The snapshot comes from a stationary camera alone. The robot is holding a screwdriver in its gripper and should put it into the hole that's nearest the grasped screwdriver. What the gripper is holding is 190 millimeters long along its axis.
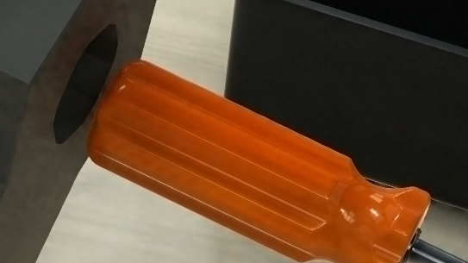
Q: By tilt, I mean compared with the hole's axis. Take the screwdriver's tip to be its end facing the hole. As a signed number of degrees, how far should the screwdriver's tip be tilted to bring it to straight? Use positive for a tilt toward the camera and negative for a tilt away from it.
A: -6°

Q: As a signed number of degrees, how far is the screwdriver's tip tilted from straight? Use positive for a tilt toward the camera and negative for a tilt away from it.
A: +6°

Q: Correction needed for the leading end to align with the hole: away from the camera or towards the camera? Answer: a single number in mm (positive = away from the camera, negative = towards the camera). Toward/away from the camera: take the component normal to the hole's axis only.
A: -10.1

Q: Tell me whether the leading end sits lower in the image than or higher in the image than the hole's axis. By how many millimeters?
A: 2.6 mm lower

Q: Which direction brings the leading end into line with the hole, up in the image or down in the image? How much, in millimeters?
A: 2.6 mm up

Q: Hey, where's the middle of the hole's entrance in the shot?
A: (86, 84)

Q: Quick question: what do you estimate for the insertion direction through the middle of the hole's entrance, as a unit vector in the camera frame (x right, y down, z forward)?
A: [-0.88, -0.42, 0.20]

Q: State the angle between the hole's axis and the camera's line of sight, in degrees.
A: 75

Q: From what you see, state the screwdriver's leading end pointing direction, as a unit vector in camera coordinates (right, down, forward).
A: [-0.90, -0.43, 0.09]

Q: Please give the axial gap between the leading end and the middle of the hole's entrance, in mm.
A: 4.1

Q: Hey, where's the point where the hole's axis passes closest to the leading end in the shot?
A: (100, 90)

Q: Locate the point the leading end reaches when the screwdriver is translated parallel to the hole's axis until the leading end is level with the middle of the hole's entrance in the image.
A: (90, 97)

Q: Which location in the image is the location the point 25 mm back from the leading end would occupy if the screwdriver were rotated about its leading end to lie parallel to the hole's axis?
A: (191, 146)
